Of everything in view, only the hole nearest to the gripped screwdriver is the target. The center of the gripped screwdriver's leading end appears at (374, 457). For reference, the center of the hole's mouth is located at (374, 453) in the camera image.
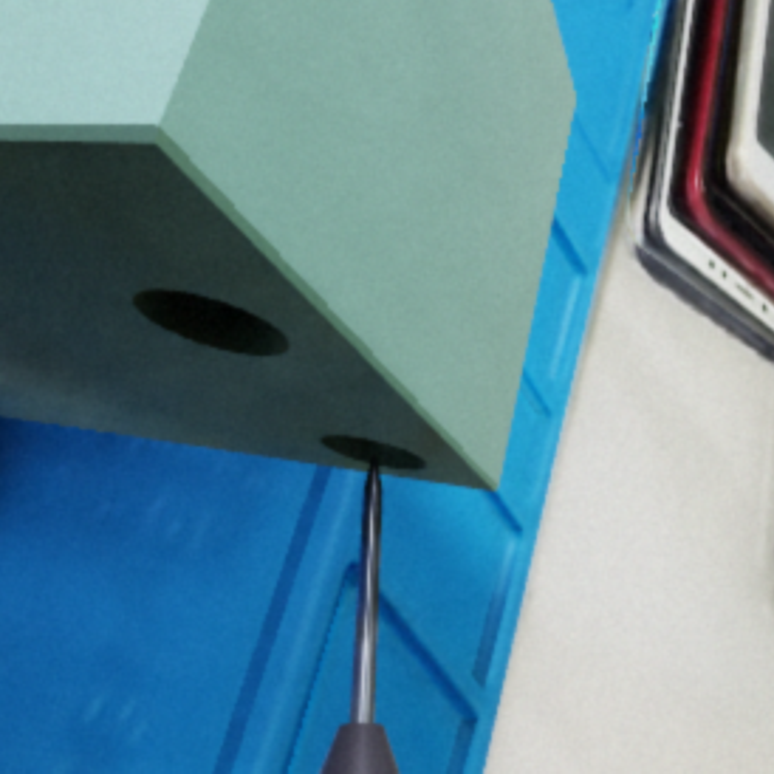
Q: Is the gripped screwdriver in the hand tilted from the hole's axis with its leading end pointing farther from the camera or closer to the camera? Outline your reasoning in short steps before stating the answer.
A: If it were straight, the gripped screwdriver would be seen about 78° from end-on
It's seen about 63° from end-on
Its tail end leans 78 - 63 = 15° closer to the camera, so its leading end points farther from the camera
So: farther
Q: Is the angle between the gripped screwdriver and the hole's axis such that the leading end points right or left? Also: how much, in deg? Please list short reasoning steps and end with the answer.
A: Leading end at (374, 457)
20 mm back along its center line: (364, 679)
If it were straight, that would be at (316, 681)
The difference has a component of 43.8 px right
At about 11.99 px/mm, that's 43.8 / 11.99 = 3.7 mm
Its tail end leans asin(3.7 / 20) = 11° that way, so its leading end points left
So: left, 11 degrees
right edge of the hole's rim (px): (427, 466)
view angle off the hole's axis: 78 degrees
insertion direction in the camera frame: [0.21, -0.91, 0.37]
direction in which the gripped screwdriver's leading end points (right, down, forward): [-0.02, -0.81, 0.58]
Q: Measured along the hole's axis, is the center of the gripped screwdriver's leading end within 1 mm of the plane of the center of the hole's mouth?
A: yes
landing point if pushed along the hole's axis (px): (376, 450)
